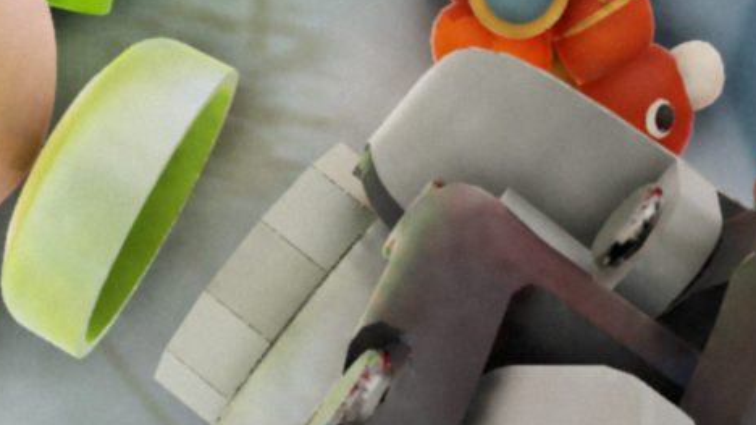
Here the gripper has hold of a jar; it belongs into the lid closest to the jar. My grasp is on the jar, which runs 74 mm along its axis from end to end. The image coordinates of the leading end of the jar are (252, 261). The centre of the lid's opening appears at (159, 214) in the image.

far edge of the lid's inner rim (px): (173, 221)
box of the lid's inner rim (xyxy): [85, 88, 229, 342]
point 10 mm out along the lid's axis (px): (226, 250)
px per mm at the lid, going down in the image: 7.6
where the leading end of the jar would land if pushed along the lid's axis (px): (152, 207)
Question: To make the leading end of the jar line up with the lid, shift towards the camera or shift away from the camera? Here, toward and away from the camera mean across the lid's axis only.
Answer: away
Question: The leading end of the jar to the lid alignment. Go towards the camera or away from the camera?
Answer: away
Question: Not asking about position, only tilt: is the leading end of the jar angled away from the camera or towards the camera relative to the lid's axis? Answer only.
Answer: away
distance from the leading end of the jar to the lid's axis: 10.7 mm
